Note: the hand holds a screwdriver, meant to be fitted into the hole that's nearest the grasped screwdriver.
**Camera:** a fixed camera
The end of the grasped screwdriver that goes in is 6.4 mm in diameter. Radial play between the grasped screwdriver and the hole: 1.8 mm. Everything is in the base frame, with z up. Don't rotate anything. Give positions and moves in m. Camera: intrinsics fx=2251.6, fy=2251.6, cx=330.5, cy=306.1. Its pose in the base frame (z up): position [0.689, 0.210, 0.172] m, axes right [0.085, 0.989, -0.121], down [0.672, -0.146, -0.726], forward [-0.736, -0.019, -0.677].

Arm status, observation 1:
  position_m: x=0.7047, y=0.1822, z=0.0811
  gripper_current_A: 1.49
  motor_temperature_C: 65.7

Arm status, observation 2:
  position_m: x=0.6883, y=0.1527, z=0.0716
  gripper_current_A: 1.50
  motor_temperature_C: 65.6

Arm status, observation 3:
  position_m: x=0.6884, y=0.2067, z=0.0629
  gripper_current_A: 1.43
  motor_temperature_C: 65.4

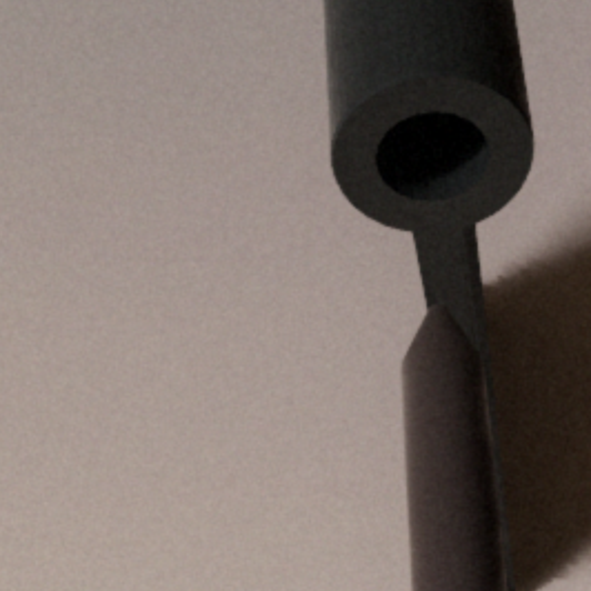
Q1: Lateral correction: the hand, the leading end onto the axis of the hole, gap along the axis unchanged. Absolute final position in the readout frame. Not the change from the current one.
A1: x=0.6884, y=0.2075, z=0.0588

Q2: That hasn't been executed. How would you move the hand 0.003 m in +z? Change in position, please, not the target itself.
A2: x=0.0000, y=0.0000, z=0.0030

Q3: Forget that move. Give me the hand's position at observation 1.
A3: x=0.7047, y=0.1822, z=0.0811
